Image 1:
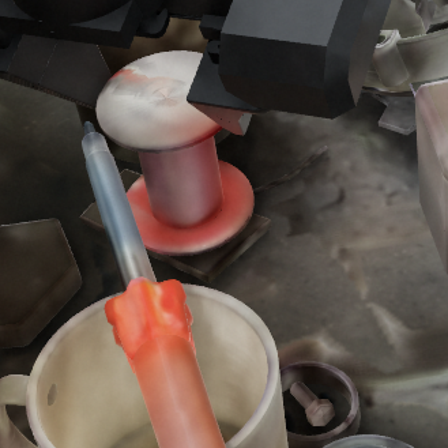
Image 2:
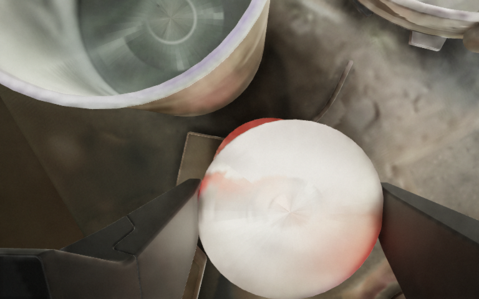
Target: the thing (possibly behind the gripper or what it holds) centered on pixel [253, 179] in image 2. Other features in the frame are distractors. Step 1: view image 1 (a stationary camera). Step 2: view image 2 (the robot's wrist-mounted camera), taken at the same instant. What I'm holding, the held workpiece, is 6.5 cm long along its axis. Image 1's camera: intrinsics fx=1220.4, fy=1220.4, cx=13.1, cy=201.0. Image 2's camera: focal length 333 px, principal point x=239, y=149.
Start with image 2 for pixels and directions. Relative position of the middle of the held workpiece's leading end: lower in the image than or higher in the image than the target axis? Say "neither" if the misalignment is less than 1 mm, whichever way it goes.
Higher

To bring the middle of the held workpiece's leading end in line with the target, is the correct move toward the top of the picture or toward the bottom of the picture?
Down

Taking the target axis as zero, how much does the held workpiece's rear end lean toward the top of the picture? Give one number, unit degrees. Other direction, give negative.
-2

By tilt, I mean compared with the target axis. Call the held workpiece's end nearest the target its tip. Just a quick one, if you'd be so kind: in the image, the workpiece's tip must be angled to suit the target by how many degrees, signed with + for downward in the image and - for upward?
+2°

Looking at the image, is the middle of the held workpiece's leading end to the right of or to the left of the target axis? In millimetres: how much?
Right, 7.1 mm

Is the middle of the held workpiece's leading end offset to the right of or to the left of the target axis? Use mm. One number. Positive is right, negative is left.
+7.1

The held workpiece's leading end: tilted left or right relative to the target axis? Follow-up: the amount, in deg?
Left, 1 degree
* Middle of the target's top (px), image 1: x=171, y=218
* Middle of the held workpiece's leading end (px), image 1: x=187, y=207
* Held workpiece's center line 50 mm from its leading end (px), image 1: x=170, y=125
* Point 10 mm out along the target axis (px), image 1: x=167, y=202
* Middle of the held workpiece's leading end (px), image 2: x=268, y=174
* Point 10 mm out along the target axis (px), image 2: x=253, y=182
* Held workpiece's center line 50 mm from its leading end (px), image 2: x=280, y=199
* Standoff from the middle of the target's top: 5.4 mm
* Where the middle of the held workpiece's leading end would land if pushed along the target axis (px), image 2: x=267, y=172
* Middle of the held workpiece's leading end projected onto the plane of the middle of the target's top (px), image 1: x=189, y=215

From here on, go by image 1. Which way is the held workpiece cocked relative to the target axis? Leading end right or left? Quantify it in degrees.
0 degrees
